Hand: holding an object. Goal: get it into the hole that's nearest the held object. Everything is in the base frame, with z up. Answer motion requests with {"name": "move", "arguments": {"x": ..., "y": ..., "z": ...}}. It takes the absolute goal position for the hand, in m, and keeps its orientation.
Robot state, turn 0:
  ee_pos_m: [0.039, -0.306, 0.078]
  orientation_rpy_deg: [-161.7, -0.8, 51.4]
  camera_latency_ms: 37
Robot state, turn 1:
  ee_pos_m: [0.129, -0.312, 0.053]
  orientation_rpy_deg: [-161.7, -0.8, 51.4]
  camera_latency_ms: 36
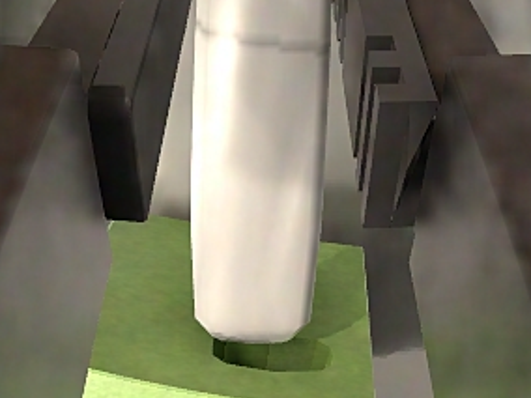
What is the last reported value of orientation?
[-161.7, -0.8, 51.4]
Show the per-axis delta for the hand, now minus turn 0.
[0.090, -0.006, -0.025]
